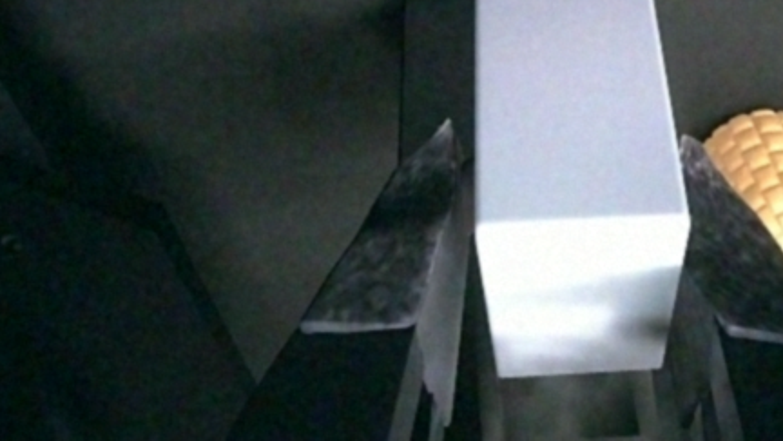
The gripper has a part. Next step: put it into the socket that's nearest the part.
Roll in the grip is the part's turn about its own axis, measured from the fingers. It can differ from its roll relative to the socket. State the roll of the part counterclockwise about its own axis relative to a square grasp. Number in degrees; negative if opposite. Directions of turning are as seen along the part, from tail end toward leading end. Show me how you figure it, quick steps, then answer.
Across its leading end, its midline runs from (496, 259) to (646, 252)
Square in the fingers, that would run from (496, 256) to (646, 255)
So it's rolled about 3° counterclockwise
Final answer: 3
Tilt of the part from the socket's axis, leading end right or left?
right
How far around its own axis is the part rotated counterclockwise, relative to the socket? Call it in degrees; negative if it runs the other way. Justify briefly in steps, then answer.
Across its leading end, its midline runs from (496, 259) to (646, 252)
Matched to the socket, that would run from (496, 262) to (645, 249)
So it's rolled about 3° clockwise
Final answer: -3
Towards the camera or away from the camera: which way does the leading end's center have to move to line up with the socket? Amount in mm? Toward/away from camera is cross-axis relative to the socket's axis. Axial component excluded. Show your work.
Leading end at (571, 256), socket at (568, 329)
Gap along the axis ≈ 19.8 mm
Pushed straight in, it lands at (562, 338)
Its miss has a component of 9.5 px towards the camera
Scale that way ≈ 5.53 px/mm
Offset = 9.5 / 5.53 = 1.7 mm
Final answer: away, 1.7 mm
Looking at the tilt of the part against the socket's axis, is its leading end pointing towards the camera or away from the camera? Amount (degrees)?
away, 10 degrees
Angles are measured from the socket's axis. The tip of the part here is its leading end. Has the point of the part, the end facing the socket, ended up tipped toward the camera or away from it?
Away from it
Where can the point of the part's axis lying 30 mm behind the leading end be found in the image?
(571, 123)
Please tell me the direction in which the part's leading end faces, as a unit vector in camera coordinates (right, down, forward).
[0.02, 0.62, 0.79]
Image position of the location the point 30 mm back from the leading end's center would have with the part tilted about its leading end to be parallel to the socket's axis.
(589, 91)
